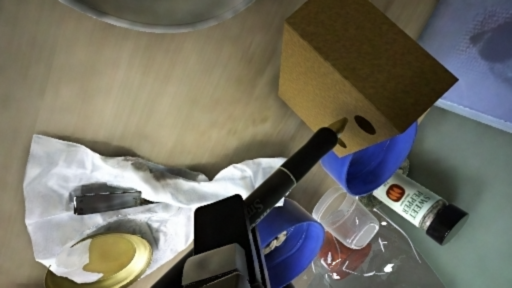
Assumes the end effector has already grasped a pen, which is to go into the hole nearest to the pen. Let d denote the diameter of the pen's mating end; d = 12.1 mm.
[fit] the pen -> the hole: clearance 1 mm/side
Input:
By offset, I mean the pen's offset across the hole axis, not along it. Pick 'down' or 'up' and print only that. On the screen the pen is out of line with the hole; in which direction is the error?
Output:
up
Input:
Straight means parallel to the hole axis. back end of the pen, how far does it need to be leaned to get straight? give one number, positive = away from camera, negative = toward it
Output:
+16°
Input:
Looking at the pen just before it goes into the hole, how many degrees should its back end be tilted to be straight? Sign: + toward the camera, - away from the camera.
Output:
-16°
